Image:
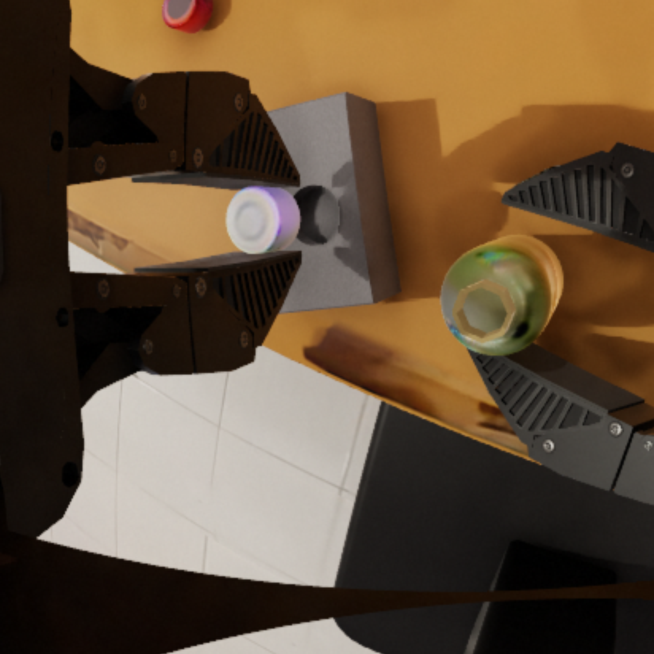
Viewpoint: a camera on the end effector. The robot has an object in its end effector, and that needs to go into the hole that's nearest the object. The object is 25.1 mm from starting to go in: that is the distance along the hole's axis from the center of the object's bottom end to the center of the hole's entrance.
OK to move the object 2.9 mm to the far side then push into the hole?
No. That move goes the wrong way. Move the object 2.9 mm to the near side. Then guide it straight in.
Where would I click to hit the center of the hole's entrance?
(313, 215)
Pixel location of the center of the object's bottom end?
(274, 219)
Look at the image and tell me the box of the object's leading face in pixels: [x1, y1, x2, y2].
[247, 186, 301, 251]
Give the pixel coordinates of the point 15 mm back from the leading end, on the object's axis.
(251, 220)
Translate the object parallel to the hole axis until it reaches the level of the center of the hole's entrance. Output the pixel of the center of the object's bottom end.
(307, 216)
